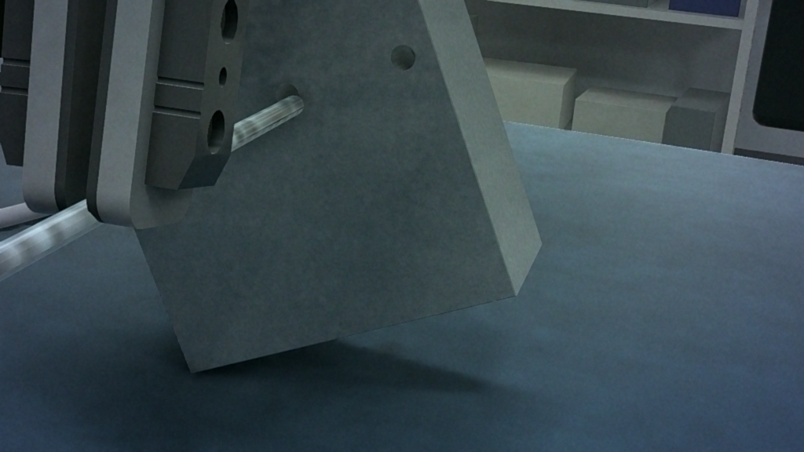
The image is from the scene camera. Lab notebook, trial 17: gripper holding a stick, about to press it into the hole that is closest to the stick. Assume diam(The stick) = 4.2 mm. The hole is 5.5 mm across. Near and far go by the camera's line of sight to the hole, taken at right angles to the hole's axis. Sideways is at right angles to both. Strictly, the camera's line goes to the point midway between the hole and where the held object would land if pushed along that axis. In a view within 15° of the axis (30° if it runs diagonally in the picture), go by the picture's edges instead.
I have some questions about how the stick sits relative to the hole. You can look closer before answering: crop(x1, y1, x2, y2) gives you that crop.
crop(230, 50, 340, 160)
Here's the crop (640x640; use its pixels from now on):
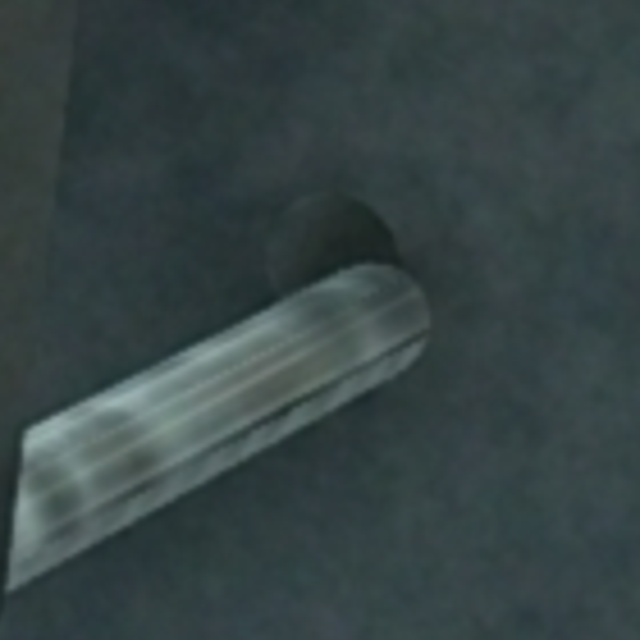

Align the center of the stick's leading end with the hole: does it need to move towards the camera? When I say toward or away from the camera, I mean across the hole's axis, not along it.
no

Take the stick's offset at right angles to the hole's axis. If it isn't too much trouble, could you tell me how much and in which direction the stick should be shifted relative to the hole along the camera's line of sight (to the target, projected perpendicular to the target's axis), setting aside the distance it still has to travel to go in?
2.2 mm away from the camera

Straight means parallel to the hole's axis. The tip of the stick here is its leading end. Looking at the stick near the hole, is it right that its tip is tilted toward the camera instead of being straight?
No

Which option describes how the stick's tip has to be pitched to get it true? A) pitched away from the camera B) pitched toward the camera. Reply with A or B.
B

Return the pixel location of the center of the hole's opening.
(333, 263)

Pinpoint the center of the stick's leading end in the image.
(385, 314)

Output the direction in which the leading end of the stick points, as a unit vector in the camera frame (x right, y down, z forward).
[0.23, -0.27, 0.93]

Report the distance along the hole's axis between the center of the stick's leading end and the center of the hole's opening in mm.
2.8 mm

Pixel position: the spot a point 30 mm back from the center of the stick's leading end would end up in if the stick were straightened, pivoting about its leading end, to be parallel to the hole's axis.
(74, 471)

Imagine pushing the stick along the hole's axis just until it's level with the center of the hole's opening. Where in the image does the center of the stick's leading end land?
(410, 301)
